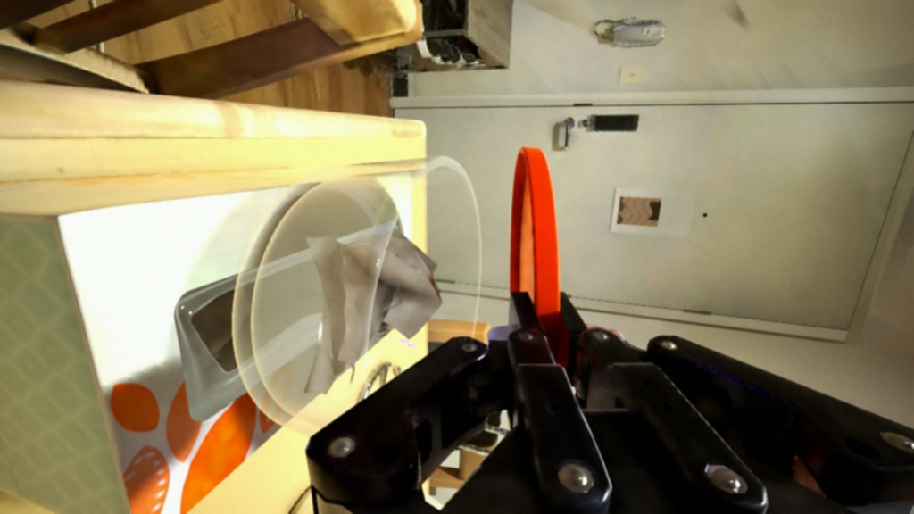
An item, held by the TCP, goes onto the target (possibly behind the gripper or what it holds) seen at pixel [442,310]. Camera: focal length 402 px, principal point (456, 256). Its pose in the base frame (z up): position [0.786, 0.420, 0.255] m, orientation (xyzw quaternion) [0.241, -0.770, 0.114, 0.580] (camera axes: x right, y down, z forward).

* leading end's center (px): (517, 293)
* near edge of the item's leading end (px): (534, 281)
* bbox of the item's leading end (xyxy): [509, 146, 534, 448]
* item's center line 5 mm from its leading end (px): (526, 293)
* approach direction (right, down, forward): [-0.95, -0.10, 0.30]
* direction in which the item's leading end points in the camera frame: [-1.00, 0.00, 0.07]
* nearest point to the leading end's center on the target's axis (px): (503, 320)
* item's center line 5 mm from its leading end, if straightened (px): (526, 294)
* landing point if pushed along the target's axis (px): (464, 286)
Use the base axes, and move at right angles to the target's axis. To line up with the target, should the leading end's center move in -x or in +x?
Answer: +x
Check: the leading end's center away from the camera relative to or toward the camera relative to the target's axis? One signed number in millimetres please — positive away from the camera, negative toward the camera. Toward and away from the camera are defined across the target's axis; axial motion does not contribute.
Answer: 33.9
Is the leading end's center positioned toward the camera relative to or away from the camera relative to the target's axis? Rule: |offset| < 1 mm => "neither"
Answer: away
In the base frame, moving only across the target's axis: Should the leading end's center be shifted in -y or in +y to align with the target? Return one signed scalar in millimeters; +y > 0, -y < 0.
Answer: 26.7
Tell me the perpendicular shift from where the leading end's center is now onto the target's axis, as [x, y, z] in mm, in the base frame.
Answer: [25.6, 26.7, 0.0]
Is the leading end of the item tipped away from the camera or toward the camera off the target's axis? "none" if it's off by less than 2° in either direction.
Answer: toward
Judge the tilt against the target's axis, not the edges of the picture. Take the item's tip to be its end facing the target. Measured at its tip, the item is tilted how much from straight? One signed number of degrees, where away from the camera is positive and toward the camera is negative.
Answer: -13°
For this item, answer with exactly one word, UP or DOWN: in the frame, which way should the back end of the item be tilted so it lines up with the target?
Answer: DOWN
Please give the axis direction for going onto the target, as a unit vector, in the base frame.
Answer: [0.00, 0.00, -1.00]
